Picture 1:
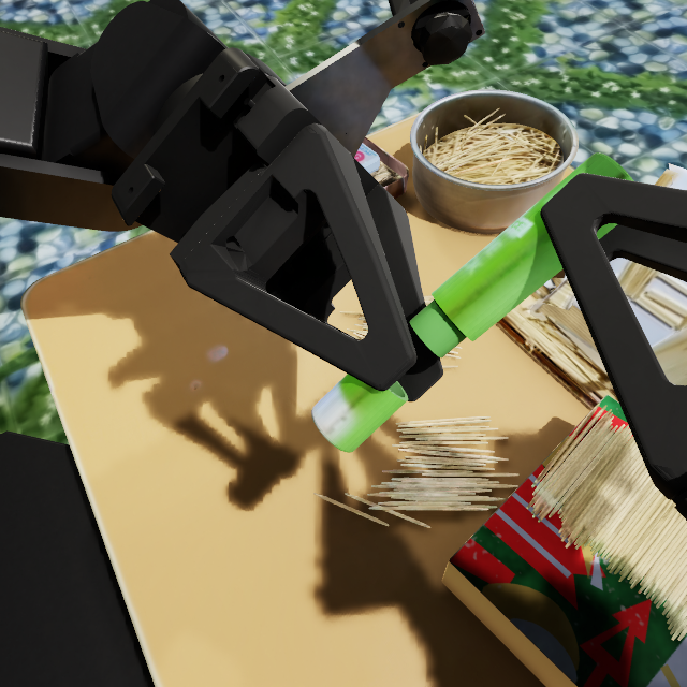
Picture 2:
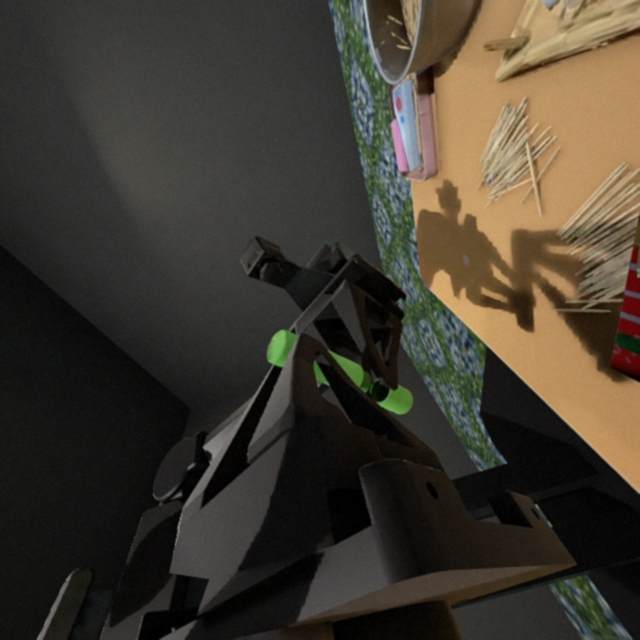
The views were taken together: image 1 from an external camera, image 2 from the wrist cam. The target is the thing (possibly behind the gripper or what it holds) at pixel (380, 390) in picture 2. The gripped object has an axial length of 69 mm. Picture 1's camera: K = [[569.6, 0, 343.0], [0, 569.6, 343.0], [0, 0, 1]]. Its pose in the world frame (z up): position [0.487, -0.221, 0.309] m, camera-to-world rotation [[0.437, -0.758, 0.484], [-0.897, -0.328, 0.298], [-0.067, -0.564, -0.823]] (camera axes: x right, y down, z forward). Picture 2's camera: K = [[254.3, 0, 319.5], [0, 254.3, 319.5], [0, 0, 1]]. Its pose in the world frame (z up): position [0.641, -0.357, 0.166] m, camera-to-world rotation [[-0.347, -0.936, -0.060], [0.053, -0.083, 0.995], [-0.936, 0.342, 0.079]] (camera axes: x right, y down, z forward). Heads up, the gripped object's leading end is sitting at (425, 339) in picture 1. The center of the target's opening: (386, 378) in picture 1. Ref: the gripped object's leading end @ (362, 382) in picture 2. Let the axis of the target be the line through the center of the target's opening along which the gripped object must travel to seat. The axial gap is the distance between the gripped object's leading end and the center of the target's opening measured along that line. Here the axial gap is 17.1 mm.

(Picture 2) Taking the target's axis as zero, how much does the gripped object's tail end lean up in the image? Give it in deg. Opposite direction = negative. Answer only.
-2

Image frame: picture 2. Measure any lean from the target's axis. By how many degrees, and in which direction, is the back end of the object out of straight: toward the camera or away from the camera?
4°, toward the camera

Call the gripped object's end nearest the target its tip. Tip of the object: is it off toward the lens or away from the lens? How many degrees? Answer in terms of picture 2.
Away from the lens, 4°

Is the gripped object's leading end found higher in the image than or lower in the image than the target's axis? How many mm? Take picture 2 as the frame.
0.4 mm lower

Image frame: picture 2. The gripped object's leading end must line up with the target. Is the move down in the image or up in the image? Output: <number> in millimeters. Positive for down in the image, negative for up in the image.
-0.4

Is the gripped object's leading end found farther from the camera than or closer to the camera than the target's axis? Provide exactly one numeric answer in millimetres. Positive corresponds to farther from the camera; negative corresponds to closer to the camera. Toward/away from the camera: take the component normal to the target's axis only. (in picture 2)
0.2
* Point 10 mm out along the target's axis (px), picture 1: (409, 355)
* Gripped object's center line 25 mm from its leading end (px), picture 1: (491, 284)
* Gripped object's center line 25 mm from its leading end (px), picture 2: (335, 370)
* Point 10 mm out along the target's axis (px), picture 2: (370, 385)
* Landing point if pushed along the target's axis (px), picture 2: (379, 391)
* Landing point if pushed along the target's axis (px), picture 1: (385, 377)
